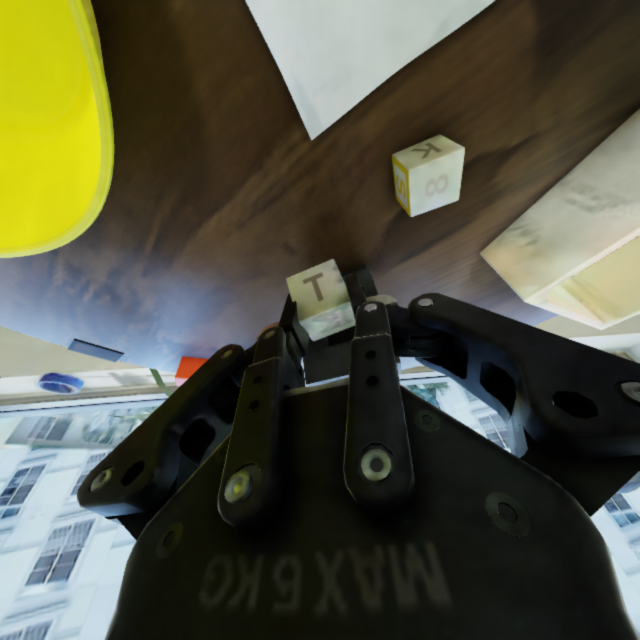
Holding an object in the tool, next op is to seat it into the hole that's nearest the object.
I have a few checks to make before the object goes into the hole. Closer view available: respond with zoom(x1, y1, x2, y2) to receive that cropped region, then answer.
zoom(260, 250, 400, 390)
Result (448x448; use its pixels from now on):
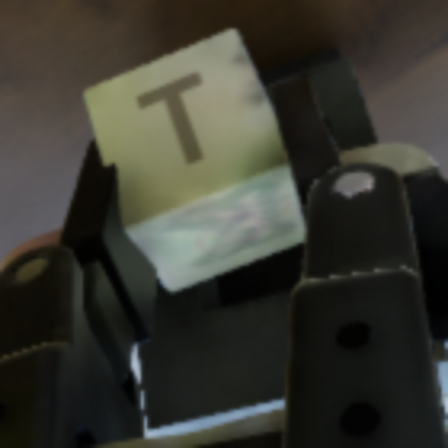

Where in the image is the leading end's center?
(217, 204)

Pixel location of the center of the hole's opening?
(267, 212)

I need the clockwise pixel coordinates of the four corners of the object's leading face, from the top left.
(132, 172), (261, 120), (314, 239), (169, 295)

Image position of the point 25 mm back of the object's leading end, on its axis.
(186, 138)

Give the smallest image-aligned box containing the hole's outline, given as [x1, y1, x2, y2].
[176, 116, 374, 313]

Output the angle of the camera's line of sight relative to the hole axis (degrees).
28°

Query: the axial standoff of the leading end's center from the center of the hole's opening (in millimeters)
5.9 mm

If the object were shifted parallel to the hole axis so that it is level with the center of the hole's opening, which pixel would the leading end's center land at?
(226, 215)

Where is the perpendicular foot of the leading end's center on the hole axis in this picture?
(260, 200)

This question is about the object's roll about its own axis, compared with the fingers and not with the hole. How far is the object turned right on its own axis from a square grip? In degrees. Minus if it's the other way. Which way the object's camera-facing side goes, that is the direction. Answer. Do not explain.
9

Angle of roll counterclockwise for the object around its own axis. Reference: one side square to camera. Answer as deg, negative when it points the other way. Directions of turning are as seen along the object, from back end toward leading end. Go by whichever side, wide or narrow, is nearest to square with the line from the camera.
-4

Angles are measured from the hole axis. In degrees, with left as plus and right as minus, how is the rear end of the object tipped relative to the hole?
-5°

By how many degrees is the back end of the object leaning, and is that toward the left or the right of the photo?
5°, toward the right.

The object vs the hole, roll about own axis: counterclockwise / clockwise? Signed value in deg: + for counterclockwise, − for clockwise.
8
